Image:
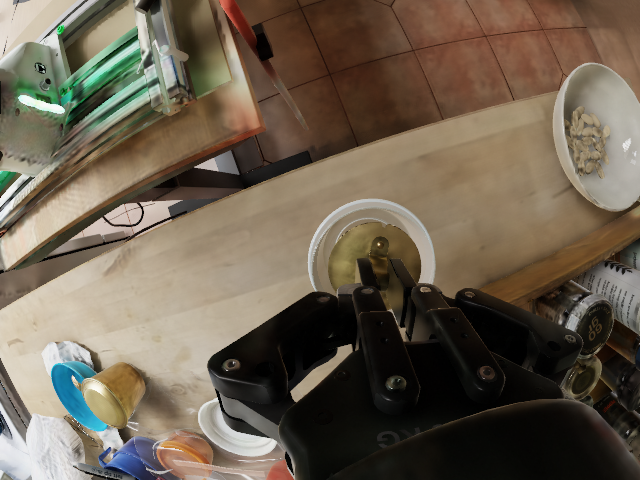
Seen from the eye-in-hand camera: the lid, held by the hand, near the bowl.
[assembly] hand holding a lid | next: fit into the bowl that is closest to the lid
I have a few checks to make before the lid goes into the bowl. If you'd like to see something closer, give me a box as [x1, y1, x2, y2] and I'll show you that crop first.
[230, 110, 480, 360]
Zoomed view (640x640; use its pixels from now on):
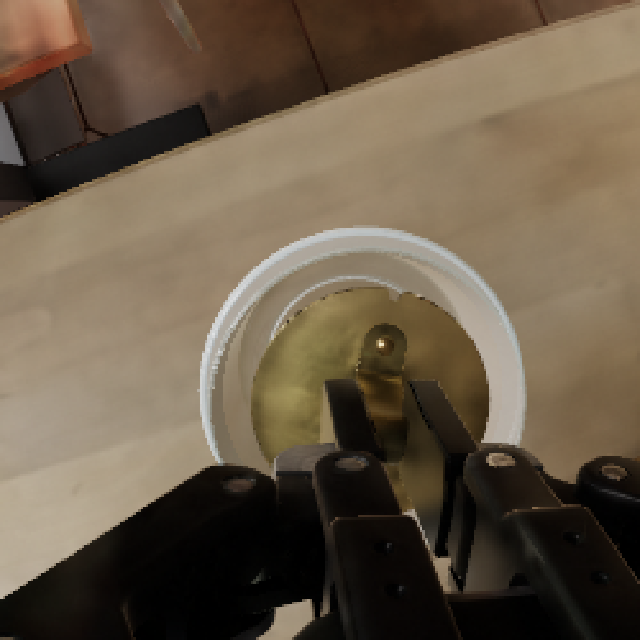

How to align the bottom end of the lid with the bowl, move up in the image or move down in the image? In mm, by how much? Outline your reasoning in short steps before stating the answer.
Leading end at (371,405), bowl at (369,410)
Gap along the axis ≈ 12.3 mm
Pushed straight in, it lands at (367,394)
Its miss has a component of 16.0 px up in the image
Scale that way ≈ 3.68 px/mm
Offset = 16.0 / 3.68 = 4.3 mm
Answer: Down, 4.3 mm
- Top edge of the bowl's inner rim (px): (373,250)
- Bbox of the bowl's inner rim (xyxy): [213, 253, 520, 554]
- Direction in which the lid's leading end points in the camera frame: [0.11, -0.18, 0.98]
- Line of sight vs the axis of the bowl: 15°
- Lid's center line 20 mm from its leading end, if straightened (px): (378,427)
